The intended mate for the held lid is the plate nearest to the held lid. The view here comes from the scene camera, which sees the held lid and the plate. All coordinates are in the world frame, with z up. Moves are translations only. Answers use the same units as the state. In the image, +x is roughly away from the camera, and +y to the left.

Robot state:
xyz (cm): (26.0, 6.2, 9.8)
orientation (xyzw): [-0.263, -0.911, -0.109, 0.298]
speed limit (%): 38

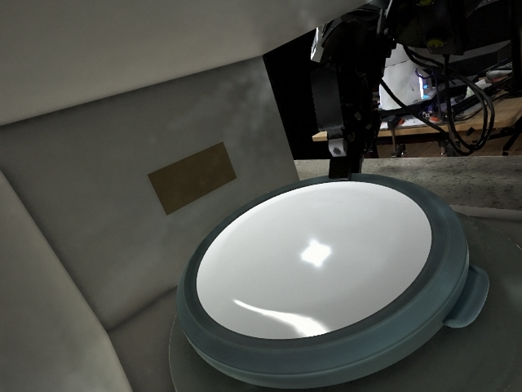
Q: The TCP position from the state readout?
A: (26.0, 6.2, 9.8)
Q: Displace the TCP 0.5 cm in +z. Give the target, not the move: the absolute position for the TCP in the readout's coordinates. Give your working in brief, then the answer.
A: Now at (26.0, 6.2, 9.8)
Move by (0.0, 0.0, 0.5)
x: 26.0 + 0.0 = 26.0
y: 6.2 + 0.0 = 6.2
z: 9.8 + 0.5 = 10.3
So: (26.0, 6.2, 10.3)
